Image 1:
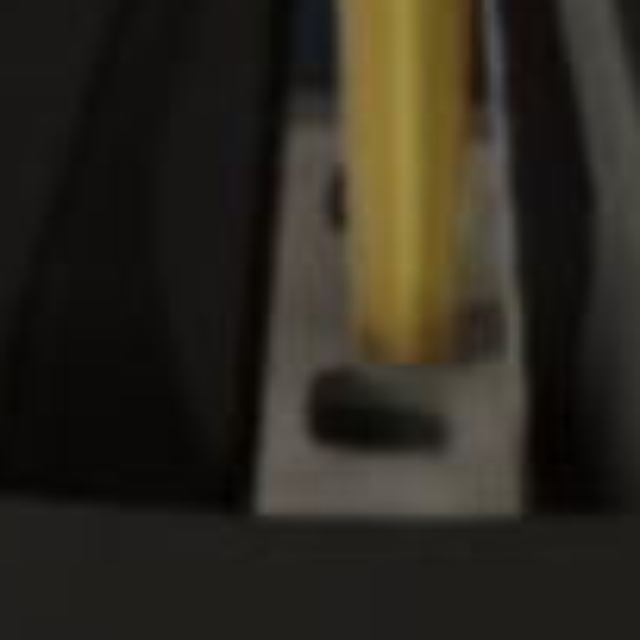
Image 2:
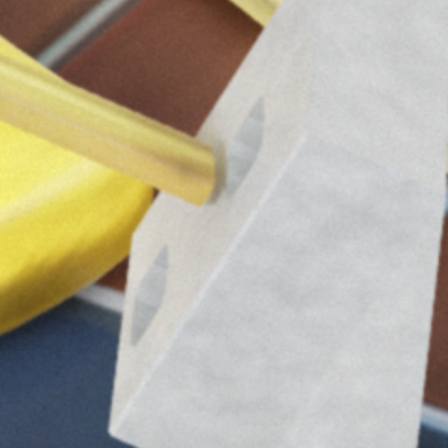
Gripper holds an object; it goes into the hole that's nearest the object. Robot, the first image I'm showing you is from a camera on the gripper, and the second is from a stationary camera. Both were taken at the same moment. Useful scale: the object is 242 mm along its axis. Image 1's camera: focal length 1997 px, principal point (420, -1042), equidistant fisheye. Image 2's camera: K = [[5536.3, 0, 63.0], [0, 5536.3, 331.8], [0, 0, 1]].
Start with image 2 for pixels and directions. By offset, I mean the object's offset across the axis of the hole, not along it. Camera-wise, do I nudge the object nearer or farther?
nearer
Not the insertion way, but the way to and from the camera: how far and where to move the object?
5.0 mm closer to the camera
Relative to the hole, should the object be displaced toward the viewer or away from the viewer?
Toward the viewer
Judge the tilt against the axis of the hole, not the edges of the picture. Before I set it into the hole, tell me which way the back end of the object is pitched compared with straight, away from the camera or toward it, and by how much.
Toward the camera by 6°
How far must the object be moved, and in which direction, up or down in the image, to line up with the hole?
5.3 mm up
